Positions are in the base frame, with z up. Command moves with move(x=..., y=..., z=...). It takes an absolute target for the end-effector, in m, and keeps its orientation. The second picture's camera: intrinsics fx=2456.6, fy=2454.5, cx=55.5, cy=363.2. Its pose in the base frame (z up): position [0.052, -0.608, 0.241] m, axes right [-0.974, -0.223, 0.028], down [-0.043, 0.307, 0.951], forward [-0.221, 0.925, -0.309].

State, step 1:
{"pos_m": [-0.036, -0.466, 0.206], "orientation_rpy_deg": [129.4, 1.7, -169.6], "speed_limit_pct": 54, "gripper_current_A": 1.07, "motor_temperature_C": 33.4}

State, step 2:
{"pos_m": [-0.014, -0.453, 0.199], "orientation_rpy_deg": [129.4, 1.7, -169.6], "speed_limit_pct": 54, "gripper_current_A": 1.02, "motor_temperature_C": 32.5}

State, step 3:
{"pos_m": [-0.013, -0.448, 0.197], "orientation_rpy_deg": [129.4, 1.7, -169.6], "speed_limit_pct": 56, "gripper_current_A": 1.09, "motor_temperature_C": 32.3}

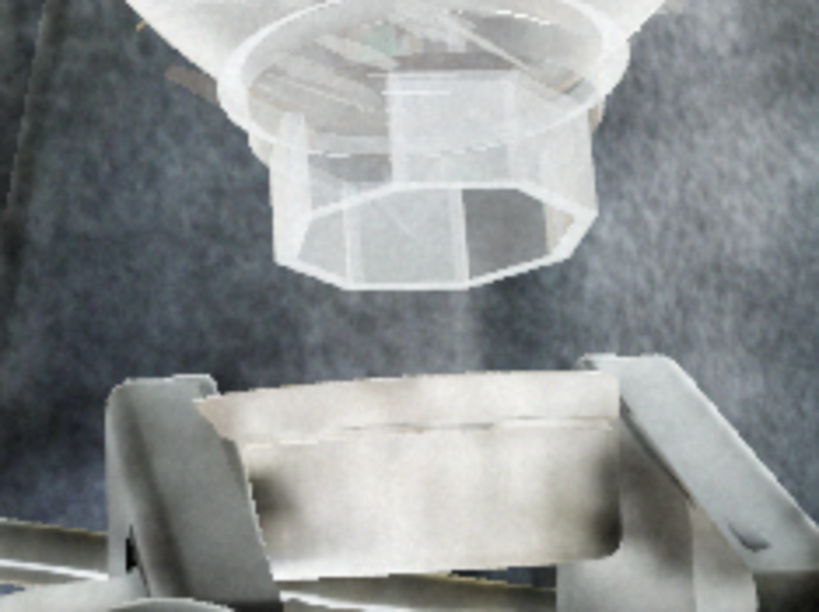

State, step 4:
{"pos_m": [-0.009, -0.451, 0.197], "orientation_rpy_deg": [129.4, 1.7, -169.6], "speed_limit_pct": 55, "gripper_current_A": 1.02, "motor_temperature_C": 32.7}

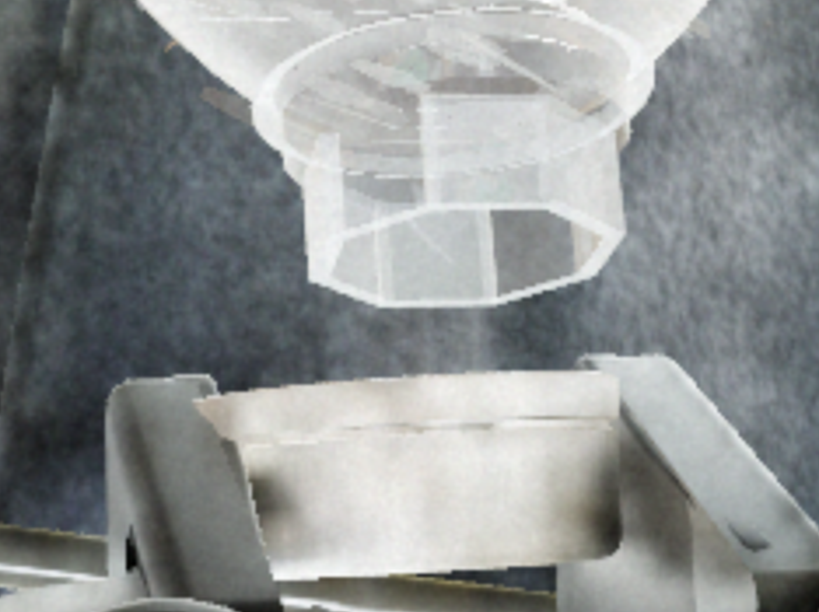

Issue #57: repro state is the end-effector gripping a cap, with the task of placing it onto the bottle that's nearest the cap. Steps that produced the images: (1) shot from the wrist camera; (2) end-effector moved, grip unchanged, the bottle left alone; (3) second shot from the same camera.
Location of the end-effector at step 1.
[-0.036, -0.466, 0.206]
